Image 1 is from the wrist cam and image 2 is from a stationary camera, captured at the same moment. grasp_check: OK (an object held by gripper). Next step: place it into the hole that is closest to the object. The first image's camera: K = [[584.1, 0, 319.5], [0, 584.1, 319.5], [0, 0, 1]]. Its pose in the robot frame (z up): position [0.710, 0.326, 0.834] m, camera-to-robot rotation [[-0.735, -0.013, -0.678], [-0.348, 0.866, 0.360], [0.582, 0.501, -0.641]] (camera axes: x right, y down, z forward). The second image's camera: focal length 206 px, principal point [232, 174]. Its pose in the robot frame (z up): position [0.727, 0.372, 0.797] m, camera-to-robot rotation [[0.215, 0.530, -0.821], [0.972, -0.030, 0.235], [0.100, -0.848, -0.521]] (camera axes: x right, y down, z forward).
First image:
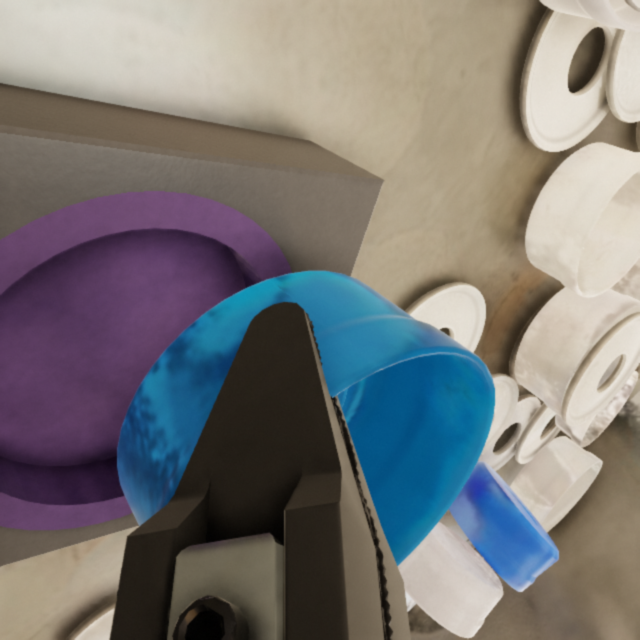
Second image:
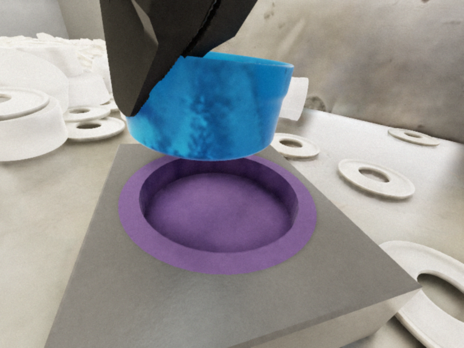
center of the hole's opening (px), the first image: [136, 379]
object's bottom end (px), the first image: [265, 402]
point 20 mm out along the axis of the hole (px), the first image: [182, 447]
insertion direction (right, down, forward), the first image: [-0.58, -0.50, 0.64]
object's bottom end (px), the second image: [204, 131]
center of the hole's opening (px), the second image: [221, 188]
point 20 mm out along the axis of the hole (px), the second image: [225, 141]
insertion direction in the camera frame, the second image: [-0.10, 0.85, 0.52]
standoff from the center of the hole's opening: 17.5 mm
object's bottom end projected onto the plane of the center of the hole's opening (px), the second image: [203, 167]
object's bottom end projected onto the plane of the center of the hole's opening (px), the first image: [220, 351]
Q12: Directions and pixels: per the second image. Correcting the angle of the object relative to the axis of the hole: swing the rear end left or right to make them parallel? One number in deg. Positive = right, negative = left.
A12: -0.5
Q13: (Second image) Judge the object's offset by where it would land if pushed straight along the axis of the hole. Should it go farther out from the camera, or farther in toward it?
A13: Farther in toward the camera, 15.4 mm.
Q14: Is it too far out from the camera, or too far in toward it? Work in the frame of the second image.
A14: Too far out from the camera, 15.4 mm.
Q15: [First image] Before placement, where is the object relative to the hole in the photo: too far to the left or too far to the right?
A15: It's too far to the right.
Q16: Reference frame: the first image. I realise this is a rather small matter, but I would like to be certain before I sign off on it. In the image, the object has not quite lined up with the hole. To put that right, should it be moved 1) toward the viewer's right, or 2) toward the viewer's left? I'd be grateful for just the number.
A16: 2
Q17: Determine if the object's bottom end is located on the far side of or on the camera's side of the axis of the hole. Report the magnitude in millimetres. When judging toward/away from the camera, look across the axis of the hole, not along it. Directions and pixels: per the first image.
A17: 7.6 mm to the far side
